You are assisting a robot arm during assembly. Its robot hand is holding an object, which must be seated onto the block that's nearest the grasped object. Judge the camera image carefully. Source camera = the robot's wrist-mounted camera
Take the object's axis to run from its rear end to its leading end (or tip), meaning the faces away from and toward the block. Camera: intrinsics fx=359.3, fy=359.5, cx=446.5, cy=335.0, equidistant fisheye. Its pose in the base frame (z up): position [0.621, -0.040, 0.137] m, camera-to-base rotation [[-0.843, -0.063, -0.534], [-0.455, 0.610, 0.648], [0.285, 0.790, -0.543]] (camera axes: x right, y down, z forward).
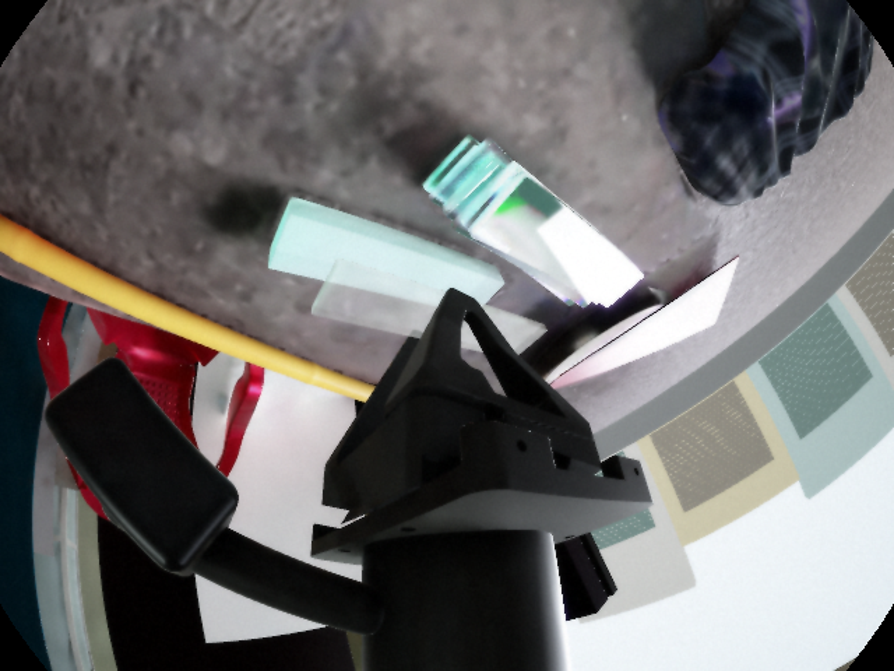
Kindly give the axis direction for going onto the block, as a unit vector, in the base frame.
[0.00, 0.00, -1.00]
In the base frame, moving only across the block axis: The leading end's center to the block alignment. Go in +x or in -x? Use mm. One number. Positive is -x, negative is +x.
-17.4
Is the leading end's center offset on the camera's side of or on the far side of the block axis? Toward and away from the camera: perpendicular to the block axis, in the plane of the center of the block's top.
far side
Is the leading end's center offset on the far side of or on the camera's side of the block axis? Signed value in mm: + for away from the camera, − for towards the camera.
10.4
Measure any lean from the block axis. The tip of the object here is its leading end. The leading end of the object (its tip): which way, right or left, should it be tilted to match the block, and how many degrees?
Left, 2°
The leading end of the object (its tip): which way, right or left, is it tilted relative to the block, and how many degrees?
Right, 2°
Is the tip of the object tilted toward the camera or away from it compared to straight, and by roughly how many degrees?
Away from the camera, 2°
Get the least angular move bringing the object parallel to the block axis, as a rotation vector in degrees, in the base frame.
[0, -3, 0]
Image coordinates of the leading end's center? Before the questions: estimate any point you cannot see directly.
x=445, y=315
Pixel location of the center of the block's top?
x=400, y=274
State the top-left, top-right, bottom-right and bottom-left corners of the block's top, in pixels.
x=288, y=213, x=506, y=282, x=473, y=316, x=267, y=269
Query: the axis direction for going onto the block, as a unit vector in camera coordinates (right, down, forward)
[-0.29, -0.79, 0.54]
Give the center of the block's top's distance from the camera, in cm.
17.4 cm
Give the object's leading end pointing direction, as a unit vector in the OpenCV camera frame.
[-0.24, -0.79, 0.57]
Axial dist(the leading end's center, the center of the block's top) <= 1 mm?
no
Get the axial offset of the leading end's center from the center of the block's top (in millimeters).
24.2
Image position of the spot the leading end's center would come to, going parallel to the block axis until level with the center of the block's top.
x=431, y=279
